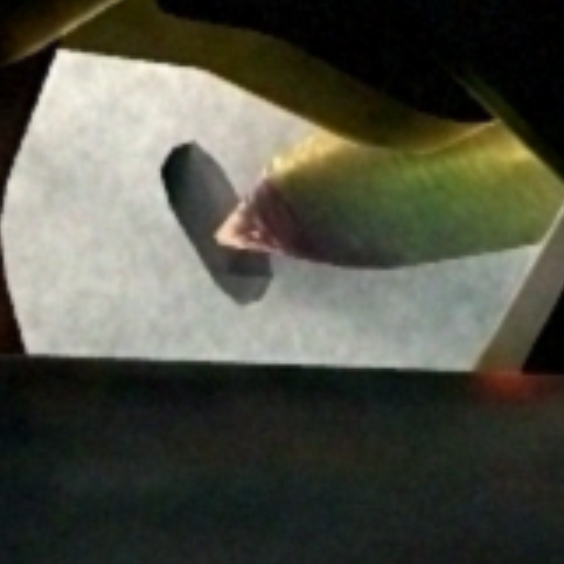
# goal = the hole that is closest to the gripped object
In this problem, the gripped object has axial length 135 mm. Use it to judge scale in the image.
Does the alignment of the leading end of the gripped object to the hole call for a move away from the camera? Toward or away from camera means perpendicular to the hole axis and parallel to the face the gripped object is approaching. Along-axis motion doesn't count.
yes
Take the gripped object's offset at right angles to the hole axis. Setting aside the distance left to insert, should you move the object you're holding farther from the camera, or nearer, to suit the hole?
Farther
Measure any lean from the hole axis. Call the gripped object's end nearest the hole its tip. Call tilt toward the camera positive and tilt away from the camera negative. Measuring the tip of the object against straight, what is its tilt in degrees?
-4°
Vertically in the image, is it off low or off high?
Low
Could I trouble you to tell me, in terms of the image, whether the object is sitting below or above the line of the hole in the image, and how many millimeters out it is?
Below, 1.5 mm
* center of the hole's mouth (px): [217, 224]
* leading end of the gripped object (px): [217, 239]
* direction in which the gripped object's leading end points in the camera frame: [-0.58, 0.14, 0.80]
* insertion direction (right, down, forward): [-0.64, -0.01, 0.77]
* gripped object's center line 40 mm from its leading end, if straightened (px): [503, 246]
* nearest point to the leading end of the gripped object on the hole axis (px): [244, 224]
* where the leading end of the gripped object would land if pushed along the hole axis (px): [190, 239]
